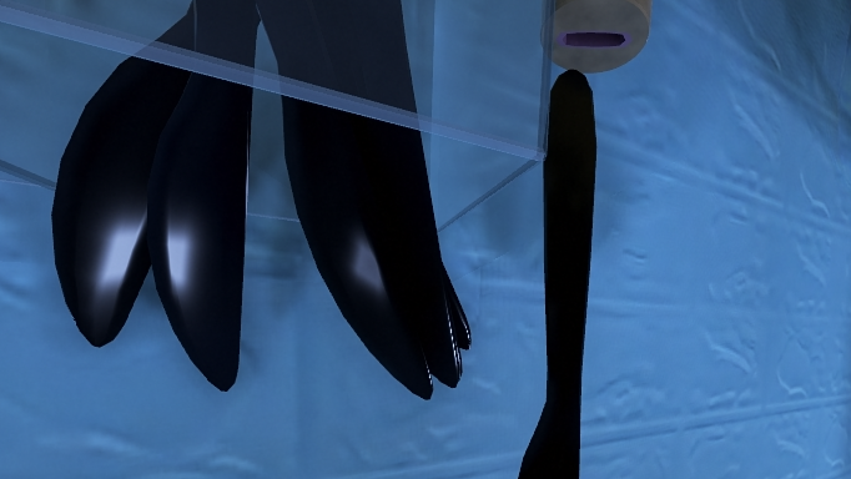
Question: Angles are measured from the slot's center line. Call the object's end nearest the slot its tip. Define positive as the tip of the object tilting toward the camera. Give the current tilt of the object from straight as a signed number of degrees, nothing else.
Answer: -9
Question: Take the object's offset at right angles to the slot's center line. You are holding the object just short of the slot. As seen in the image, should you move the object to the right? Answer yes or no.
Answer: Yes
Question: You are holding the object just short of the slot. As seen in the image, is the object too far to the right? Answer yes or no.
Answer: No
